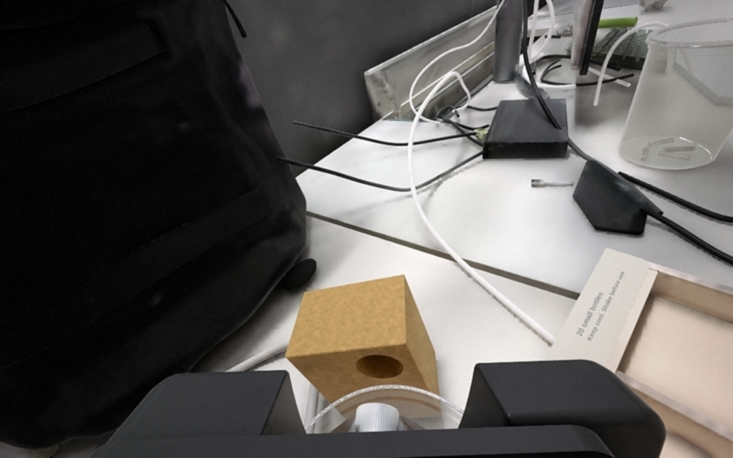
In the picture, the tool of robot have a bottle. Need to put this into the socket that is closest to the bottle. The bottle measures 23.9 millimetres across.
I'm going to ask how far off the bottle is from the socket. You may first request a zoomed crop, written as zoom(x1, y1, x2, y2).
zoom(330, 340, 430, 440)
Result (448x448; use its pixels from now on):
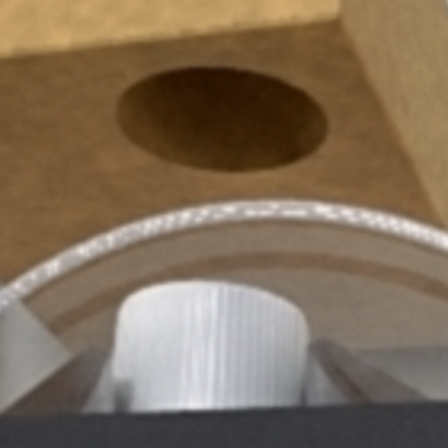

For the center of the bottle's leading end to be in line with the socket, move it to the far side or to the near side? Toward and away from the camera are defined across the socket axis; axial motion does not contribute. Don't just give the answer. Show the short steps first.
Leading end at (213, 316), socket at (221, 122)
Gap along the axis ≈ 20.9 mm
Pushed straight in, it lands at (221, 129)
Its miss has a component of 7.1 px to the far side
Scale that way ≈ 3.97 px/mm
Offset = 7.1 / 3.97 = 1.8 mm
Answer: near side

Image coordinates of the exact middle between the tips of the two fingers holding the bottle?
(202, 382)

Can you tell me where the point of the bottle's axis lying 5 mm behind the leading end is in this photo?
(211, 367)

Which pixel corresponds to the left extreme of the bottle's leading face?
(118, 308)

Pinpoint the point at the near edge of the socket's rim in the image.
(223, 67)
